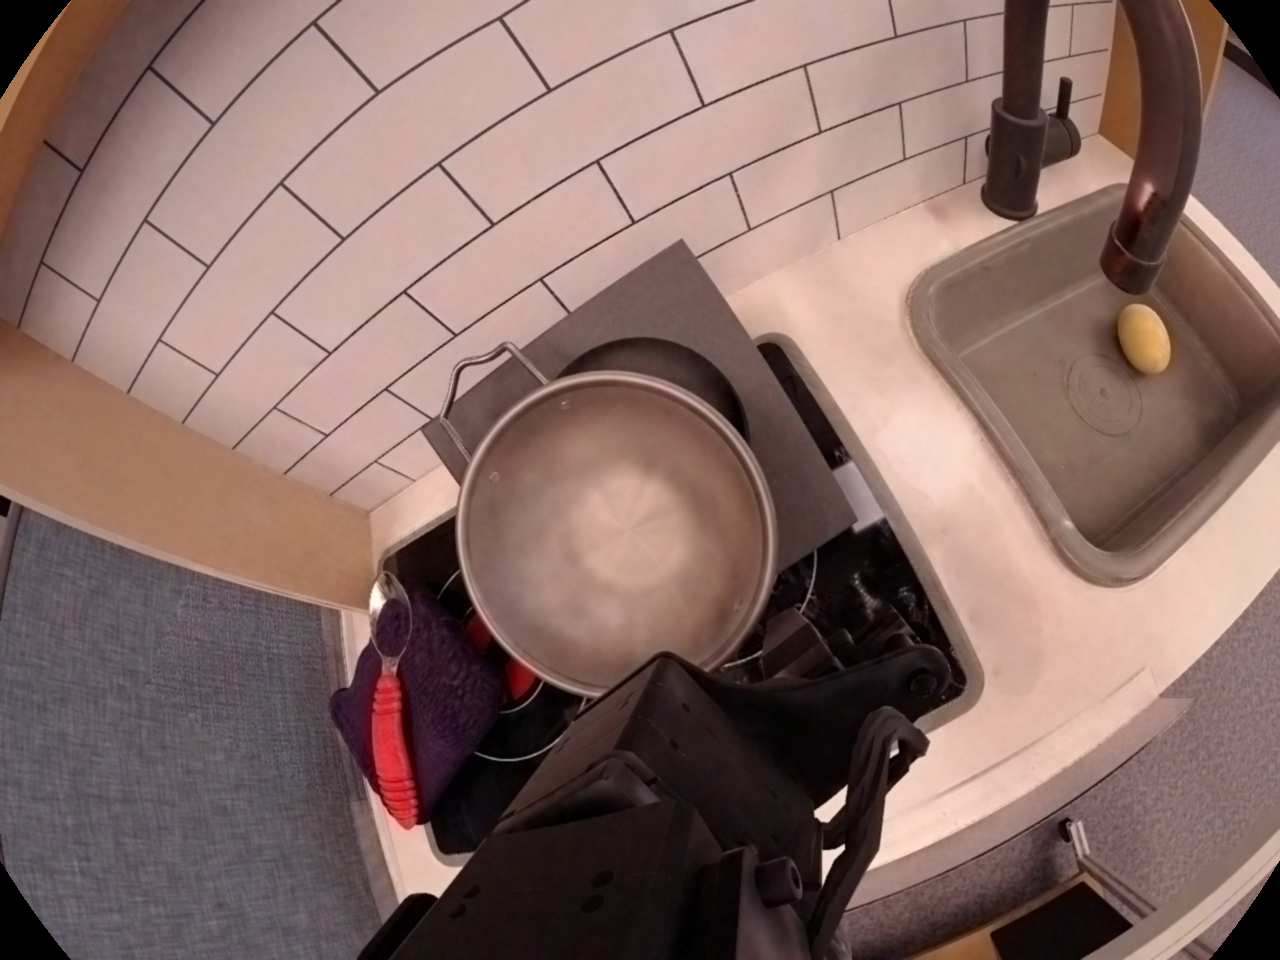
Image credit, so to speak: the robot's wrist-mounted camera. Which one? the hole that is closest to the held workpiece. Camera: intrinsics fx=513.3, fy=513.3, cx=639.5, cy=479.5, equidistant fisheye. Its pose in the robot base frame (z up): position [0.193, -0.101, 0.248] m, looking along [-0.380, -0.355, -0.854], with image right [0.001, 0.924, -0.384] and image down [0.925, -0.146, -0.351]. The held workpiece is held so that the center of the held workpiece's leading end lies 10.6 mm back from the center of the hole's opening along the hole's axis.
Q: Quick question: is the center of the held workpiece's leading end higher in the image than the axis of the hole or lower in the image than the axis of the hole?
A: Lower
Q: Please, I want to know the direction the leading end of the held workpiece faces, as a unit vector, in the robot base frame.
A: [-0.41, -0.13, -0.90]
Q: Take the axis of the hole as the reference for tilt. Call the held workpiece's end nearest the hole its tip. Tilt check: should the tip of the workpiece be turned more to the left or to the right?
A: left
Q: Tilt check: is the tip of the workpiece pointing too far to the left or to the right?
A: right
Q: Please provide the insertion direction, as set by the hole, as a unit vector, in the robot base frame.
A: [-0.58, -0.28, -0.76]
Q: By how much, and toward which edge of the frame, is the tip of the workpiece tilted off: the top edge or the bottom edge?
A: 10° toward the bottom edge
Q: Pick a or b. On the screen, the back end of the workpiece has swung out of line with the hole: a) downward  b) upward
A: b
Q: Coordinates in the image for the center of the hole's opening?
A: (640, 448)
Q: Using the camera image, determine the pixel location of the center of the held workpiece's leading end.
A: (628, 529)
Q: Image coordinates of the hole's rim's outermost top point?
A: (641, 337)
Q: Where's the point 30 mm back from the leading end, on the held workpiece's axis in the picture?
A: (602, 544)
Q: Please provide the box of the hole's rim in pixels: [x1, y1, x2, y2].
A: [533, 337, 750, 551]
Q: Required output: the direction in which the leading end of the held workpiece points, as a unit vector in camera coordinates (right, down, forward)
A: [0.22, -0.05, 0.97]
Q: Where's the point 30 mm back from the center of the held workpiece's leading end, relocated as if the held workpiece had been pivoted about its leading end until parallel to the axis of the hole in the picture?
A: (622, 563)
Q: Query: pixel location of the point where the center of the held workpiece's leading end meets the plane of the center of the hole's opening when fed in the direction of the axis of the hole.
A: (629, 520)
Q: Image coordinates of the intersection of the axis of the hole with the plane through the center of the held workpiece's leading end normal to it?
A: (639, 453)
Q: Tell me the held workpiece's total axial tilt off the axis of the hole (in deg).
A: 15 degrees
